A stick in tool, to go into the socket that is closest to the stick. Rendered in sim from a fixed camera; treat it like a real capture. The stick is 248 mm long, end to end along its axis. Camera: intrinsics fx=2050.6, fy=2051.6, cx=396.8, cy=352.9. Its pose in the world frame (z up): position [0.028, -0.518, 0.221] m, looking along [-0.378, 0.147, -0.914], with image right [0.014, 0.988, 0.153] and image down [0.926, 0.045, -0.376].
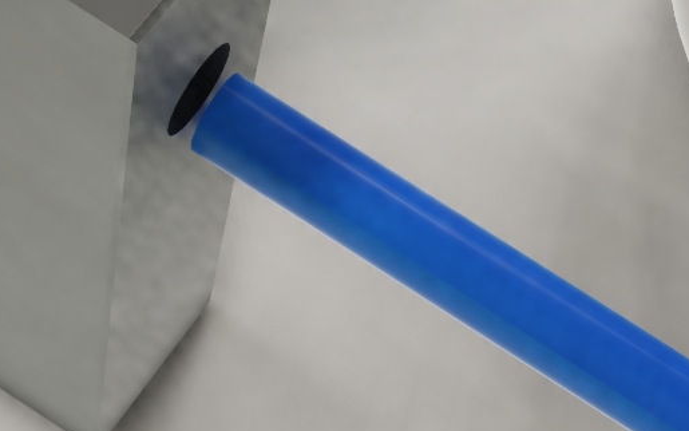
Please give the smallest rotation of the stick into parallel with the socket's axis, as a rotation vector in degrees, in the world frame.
[0, 0, 1]

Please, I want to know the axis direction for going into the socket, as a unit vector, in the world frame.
[-0.54, -0.84, 0.00]

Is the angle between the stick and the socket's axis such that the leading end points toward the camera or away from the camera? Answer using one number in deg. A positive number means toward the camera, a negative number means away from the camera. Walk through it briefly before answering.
If it were straight, the stick would be seen about 77° from end-on
It's seen about 77° from end-on
Its tail end leans 77 - 77 = 0°
Answer: 0

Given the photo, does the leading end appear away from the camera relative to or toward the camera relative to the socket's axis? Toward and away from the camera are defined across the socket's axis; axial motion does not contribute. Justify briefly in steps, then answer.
Leading end at (214, 110), socket at (199, 89)
Gap along the axis ≈ 1.3 mm
Pushed straight in, it lands at (202, 103)
Its miss has a component of 10.0 px away from the camera
Scale that way ≈ 2.6 px/mm
Offset = 10.0 / 2.6 = 3.8 mm
Answer: away

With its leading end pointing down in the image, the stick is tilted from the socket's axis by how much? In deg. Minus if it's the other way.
-1

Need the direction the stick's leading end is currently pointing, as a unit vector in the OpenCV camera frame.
[-0.83, -0.55, 0.10]

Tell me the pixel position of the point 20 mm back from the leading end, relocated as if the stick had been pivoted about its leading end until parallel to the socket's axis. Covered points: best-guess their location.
(403, 231)

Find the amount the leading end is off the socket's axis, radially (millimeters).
3.9 mm
